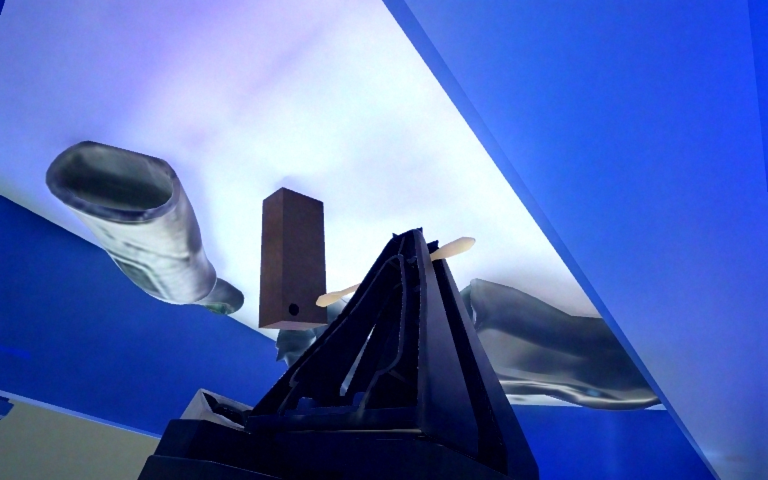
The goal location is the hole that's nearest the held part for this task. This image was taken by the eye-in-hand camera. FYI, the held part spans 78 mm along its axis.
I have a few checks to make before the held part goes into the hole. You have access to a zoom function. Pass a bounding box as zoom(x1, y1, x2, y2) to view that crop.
zoom(260, 240, 380, 360)
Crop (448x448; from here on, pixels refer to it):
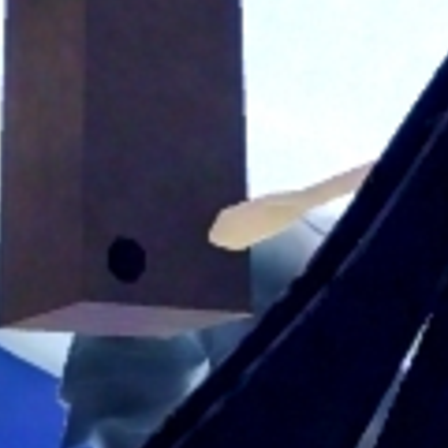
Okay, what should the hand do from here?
Swing the held part's tail end 3 degrees toward the bottom of the picture and 2 degrees to the near side, pivoting on its leading end. Shift the held part 0.6 mm toward the top of the picture and 2.1 mm to the near side. Then push it straight in.
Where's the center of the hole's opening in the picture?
(126, 259)
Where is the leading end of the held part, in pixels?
(213, 236)
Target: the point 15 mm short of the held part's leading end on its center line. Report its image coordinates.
(300, 201)
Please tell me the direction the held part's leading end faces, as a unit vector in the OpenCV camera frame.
[-0.75, 0.36, 0.56]
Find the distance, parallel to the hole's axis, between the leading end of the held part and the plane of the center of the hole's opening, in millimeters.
14.1 mm
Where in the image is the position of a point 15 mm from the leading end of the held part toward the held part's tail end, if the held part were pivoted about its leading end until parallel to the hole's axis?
(299, 209)
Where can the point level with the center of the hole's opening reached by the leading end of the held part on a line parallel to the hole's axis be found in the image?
(141, 260)
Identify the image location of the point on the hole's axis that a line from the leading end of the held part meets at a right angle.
(198, 235)
